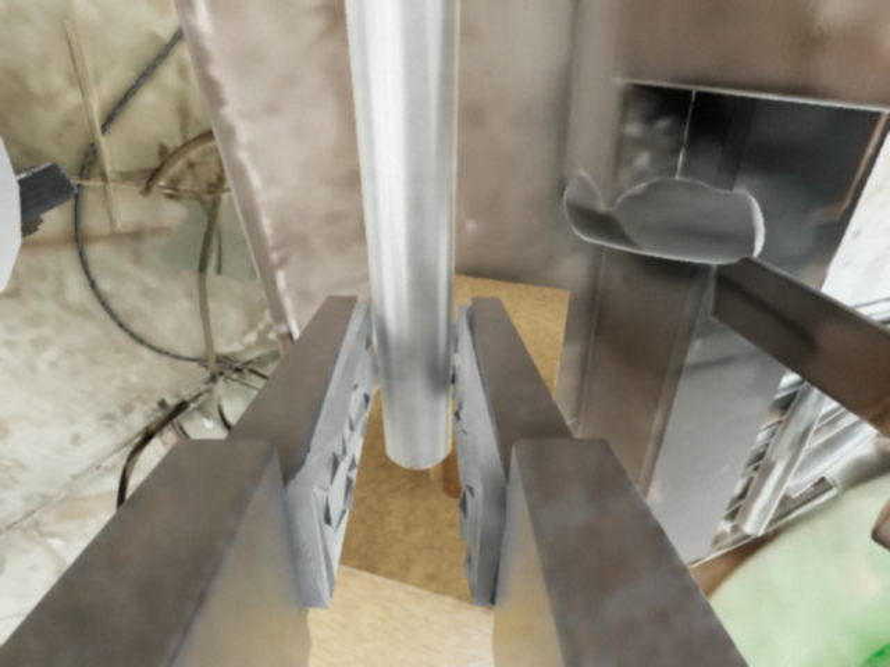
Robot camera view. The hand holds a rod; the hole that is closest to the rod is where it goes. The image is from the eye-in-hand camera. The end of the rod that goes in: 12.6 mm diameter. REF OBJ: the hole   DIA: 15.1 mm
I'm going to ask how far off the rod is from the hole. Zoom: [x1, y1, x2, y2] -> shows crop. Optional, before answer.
[180, 120, 630, 570]
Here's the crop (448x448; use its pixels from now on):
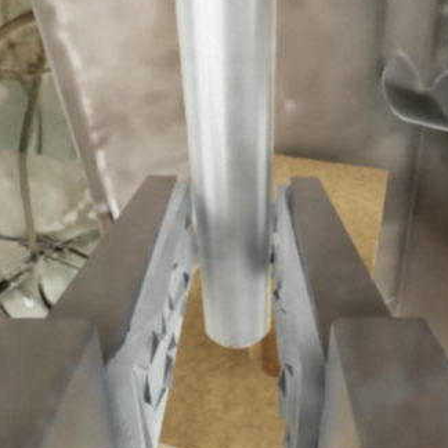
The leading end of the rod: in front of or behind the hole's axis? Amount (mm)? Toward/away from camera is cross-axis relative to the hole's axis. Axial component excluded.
5.6 mm in front
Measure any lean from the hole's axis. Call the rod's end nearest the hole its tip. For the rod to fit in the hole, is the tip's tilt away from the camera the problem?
No
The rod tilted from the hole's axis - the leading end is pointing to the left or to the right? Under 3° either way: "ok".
ok
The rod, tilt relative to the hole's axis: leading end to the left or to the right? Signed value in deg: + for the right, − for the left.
2.0
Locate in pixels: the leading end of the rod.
(238,333)
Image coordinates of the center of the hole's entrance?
(287,346)
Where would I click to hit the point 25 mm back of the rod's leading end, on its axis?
(233,196)
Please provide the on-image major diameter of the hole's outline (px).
80
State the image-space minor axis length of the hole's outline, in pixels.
61
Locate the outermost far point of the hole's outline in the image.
(286,318)
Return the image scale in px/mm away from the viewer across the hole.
4.0
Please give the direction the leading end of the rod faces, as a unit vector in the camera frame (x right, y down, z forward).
[0.01, 0.95, 0.32]
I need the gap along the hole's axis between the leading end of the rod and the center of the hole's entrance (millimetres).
9.1
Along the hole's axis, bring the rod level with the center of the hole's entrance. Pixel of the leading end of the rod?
(238,369)
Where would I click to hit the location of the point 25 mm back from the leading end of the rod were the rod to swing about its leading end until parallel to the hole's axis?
(236,212)
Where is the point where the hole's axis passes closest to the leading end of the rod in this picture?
(289,312)
